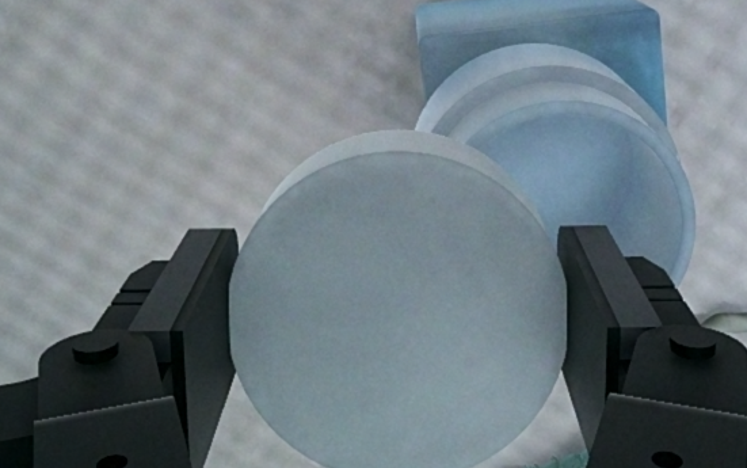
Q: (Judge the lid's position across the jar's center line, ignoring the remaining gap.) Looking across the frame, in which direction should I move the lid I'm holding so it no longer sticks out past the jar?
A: To the right.
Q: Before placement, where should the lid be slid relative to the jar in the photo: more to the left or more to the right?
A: It should be slid more to the right.
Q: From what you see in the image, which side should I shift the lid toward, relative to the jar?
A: The right
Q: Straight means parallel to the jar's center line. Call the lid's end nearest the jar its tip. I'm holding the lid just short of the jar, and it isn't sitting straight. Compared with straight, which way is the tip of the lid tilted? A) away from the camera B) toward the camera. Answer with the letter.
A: A
